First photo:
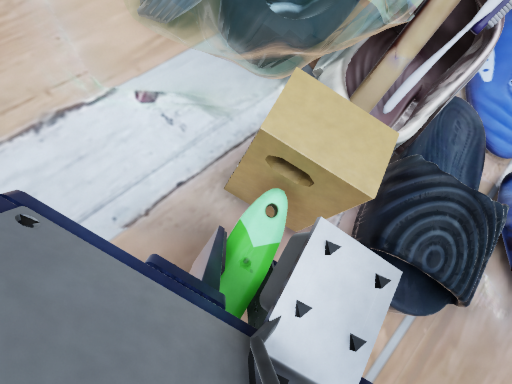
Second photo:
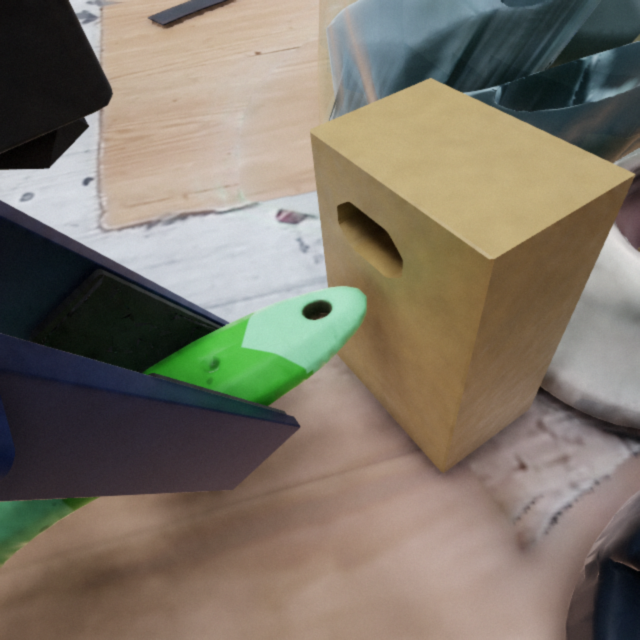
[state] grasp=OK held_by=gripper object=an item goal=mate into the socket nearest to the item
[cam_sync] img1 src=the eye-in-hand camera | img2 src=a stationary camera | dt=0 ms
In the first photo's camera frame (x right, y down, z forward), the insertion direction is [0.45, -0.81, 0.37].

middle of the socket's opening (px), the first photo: [289, 171]
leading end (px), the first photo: [280, 190]
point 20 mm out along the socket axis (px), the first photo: [273, 201]
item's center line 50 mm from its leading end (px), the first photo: [241, 265]
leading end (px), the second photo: [362, 296]
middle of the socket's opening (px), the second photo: [368, 240]
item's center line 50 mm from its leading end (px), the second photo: [212, 382]
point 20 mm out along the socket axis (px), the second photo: [307, 271]
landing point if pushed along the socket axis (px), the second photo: [375, 288]
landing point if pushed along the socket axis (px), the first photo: [283, 183]

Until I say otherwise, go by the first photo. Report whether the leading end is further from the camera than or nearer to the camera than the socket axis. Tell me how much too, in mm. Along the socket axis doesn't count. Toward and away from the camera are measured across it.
further, 17.2 mm

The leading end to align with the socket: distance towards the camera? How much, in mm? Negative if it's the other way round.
17.2

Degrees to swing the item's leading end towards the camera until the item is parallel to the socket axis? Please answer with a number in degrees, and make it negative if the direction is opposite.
0
